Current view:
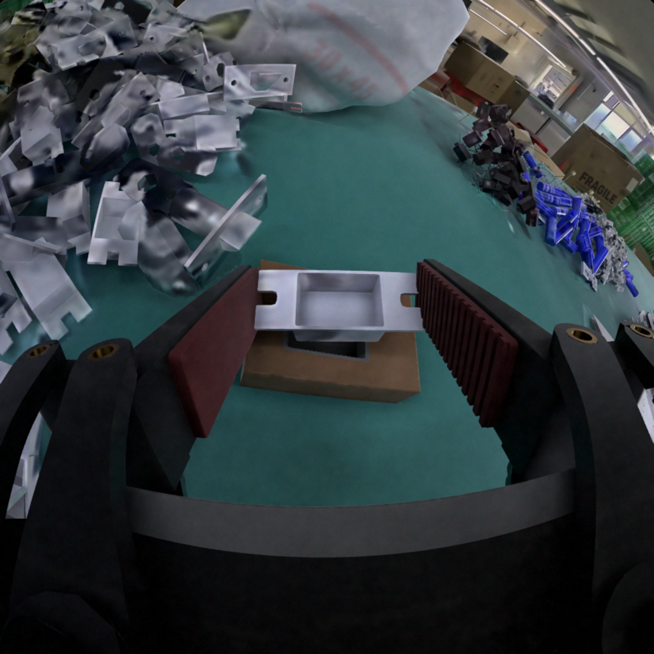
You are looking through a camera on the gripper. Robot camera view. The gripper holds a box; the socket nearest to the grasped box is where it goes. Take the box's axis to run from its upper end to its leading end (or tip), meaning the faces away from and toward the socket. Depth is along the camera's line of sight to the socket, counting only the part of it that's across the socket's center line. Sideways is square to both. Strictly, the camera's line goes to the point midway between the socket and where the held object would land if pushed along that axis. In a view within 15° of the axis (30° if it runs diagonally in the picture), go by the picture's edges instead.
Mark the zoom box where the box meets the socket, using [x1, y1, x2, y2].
[250, 220, 420, 390]
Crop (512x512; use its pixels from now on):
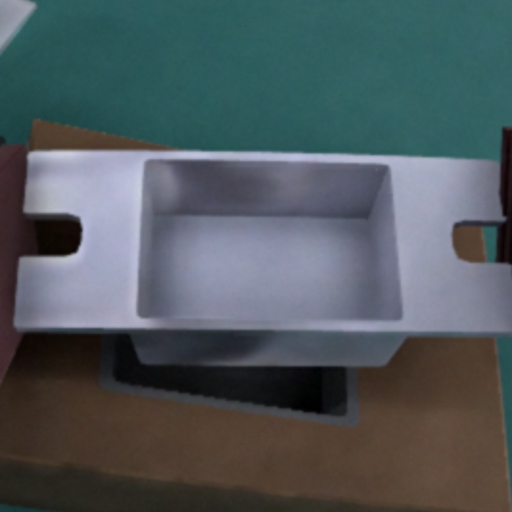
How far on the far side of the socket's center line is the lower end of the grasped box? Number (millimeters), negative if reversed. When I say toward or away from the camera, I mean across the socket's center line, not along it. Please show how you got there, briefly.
Leading end at (262, 288), socket at (236, 320)
Gap along the axis ≈ 11.1 mm
Pushed straight in, it lands at (235, 322)
Its miss has a component of 2.6 px to the near side
Scale that way ≈ 5.83 px/mm
Offset = 2.6 / 5.83 = 0.4 mm
So: -0.4
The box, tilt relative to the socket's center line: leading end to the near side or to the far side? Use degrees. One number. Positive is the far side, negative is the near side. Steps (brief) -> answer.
Leading end at (262, 288)
10 mm back along its center line: (267, 254)
If it were straight, that would be at (290, 252)
The difference has a component of 13.4 px to the near side
At about 6.32 px/mm, that's 13.4 / 6.32 = 2.1 mm
Its upper end leans asin(2.1 / 10) = 12° that way, so its leading end points to the far side
So: 12
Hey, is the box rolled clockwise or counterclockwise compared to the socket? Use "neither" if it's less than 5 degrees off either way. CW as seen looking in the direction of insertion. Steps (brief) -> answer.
Across its leading end, its midline runs from (141, 286) to (381, 289)
Matched to the socket, that would run from (141, 282) to (382, 293)
So it's rolled about 2° counterclockwise
So: neither
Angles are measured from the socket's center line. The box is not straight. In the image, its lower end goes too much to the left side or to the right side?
right
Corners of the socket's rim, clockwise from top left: (126, 224), (342, 268), (347, 417), (112, 381)
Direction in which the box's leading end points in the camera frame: [-0.03, 0.39, 0.92]
